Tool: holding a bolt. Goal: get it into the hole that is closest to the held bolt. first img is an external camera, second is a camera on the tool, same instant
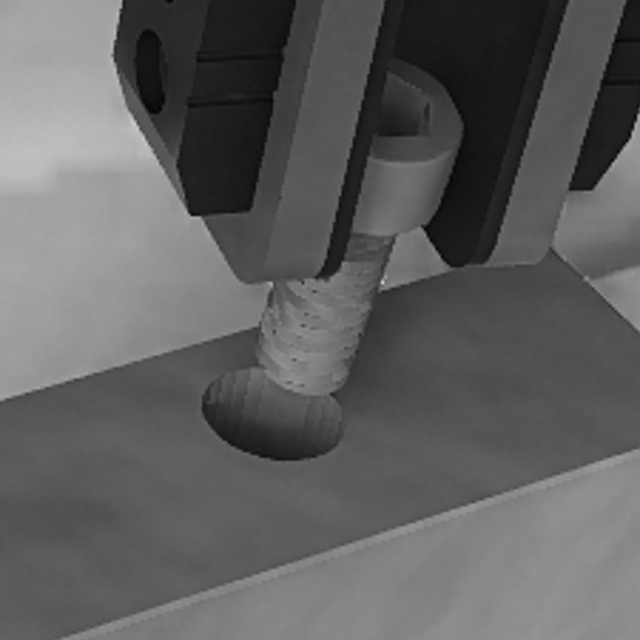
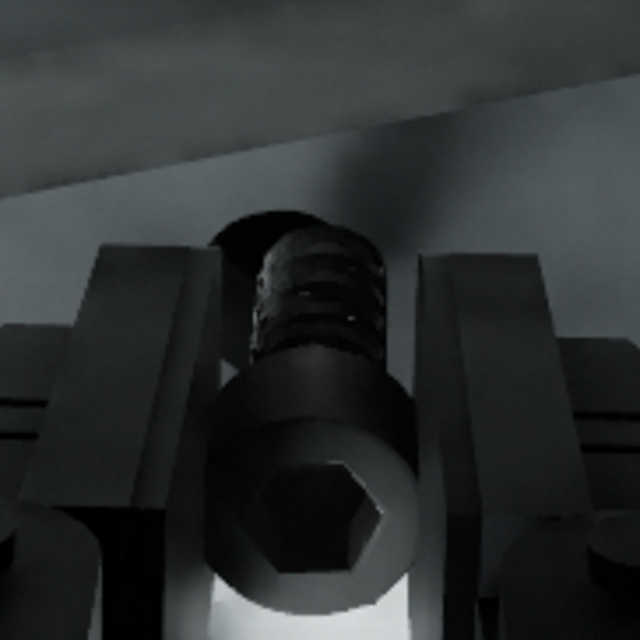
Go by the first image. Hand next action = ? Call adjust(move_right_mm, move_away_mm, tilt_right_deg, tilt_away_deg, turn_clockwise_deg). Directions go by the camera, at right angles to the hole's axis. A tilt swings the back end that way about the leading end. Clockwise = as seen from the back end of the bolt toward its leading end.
adjust(-1.2, -3.6, -4, 6, 0)
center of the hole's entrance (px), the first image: x=274, y=414
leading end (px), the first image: x=300, y=359
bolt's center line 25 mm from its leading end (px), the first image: x=374, y=136
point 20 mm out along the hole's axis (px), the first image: x=316, y=219
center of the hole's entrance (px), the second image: x=281, y=296
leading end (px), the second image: x=323, y=278
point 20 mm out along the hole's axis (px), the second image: x=262, y=417
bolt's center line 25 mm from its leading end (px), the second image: x=311, y=487
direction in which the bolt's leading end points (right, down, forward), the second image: [-0.02, -0.35, 0.94]
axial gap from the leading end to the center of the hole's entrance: 3 mm
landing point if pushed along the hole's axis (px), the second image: x=325, y=261
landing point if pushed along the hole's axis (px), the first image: x=294, y=391
